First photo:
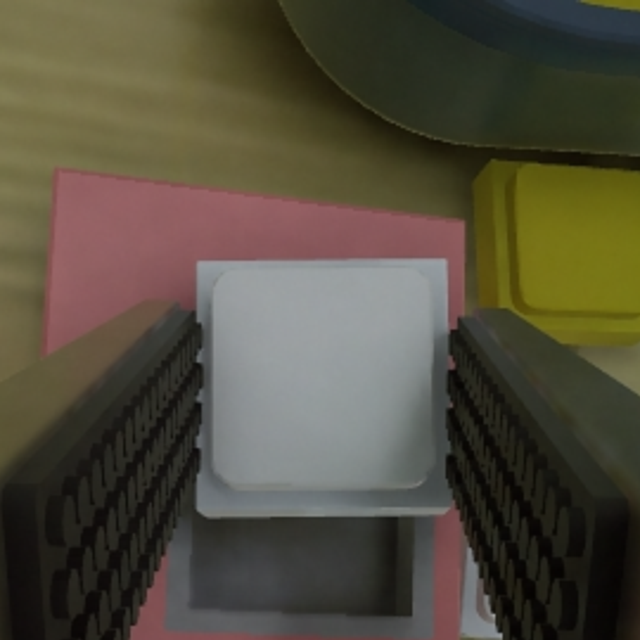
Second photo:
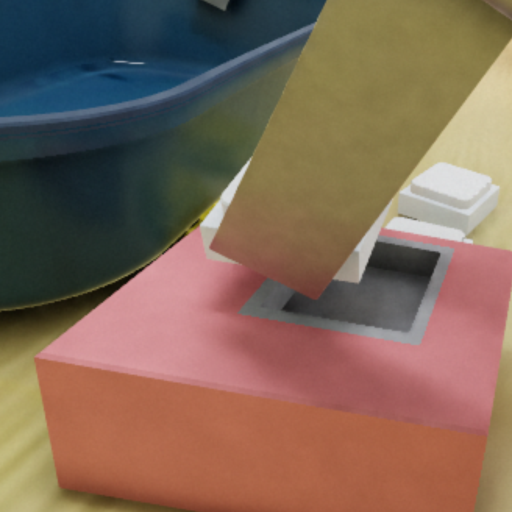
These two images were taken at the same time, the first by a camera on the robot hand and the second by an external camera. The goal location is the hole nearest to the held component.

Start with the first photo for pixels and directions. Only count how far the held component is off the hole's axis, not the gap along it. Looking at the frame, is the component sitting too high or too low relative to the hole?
Too high
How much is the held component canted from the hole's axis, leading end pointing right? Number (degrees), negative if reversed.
13
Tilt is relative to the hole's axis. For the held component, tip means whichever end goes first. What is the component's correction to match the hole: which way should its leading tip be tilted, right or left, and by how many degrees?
Left, 13 degrees
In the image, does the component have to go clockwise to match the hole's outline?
Yes.
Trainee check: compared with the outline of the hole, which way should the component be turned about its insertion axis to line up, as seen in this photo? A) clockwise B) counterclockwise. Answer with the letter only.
A
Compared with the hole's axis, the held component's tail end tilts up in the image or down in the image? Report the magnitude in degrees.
1 deg down
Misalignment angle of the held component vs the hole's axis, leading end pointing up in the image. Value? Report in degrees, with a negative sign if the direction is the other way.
1
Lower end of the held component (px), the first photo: (323, 398)
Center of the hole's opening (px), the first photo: (306, 500)
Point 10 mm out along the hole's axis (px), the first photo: (322, 490)
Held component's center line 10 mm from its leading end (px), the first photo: (322, 381)
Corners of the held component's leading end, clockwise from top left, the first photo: (205, 284), (439, 282), (444, 515), (204, 518)
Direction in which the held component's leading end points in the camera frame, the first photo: [-0.01, 0.10, 0.99]
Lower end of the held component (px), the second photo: (311, 220)
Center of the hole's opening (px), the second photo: (360, 276)
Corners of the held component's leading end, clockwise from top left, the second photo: (272, 168), (397, 189), (358, 284), (205, 259)
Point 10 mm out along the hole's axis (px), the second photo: (362, 240)
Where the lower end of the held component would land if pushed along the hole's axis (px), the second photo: (310, 270)
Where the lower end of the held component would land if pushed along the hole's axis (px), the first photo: (302, 419)
